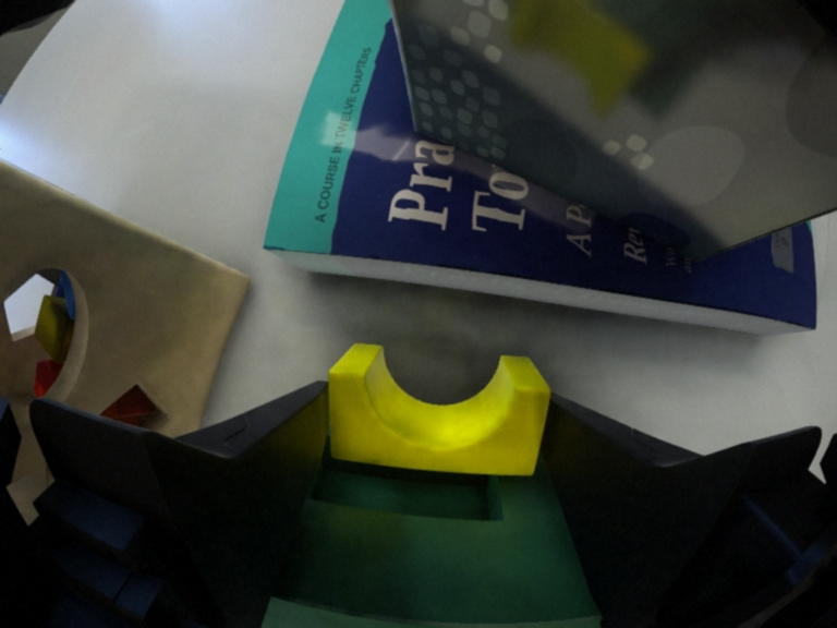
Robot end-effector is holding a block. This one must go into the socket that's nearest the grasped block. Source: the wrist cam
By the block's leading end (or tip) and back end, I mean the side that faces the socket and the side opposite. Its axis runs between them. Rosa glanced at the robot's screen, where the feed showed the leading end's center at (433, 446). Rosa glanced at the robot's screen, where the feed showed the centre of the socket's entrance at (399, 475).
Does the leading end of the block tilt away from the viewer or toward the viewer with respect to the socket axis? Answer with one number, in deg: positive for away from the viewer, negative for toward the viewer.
-7
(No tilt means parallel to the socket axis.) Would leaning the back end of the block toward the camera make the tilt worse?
No
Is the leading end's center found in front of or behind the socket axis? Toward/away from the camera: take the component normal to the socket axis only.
behind
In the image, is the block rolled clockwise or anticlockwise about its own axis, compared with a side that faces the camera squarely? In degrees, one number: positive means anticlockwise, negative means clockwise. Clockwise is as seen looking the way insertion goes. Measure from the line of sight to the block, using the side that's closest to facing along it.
0
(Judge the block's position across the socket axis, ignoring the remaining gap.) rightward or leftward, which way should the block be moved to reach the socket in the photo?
leftward
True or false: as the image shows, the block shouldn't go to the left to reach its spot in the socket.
False
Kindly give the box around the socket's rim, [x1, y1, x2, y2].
[286, 433, 503, 521]
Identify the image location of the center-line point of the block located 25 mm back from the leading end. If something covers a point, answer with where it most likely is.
(440, 374)
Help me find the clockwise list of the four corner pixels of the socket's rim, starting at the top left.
(319, 433), (494, 452), (503, 521), (286, 494)
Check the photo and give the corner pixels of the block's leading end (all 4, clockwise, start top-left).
(353, 416), (517, 430), (533, 477), (329, 459)
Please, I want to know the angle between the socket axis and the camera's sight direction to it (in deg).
47°
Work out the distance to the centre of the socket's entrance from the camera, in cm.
11.7 cm
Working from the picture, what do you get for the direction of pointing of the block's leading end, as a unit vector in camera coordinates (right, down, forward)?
[-0.06, 0.98, 0.19]
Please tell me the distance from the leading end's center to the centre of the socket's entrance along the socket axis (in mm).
6 mm
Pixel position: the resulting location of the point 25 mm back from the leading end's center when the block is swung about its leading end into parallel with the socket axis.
(440, 378)
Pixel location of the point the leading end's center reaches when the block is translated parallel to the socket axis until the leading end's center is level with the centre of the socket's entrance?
(432, 459)
